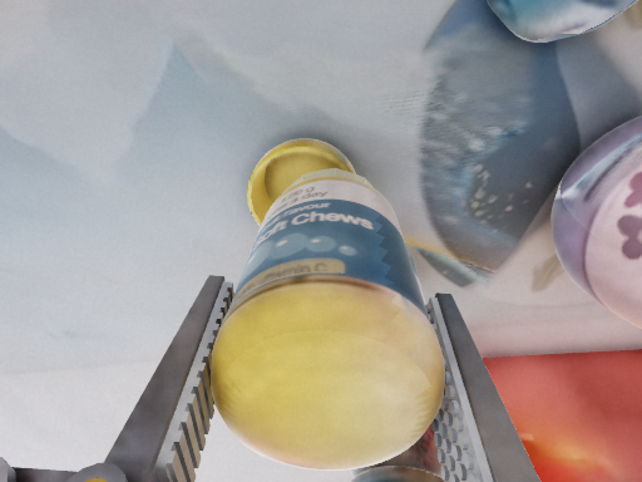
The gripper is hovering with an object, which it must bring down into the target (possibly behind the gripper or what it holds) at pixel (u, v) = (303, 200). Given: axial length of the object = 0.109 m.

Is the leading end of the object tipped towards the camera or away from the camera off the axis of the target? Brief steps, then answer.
Leading end at (330, 219)
50 mm back along its center line: (329, 279)
If it were straight, that would be at (328, 290)
The difference has a component of 10.2 px towards the camera
At about 1.93 px/mm, that's 10.2 / 1.93 = 5.3 mm
Its tail end leans asin(5.3 / 50) = 6° that way, so its leading end points away from the camera
Answer: away
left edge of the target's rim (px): (250, 195)
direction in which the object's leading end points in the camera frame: [0.03, -0.50, 0.86]
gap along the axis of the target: 19.0 mm
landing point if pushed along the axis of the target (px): (331, 200)
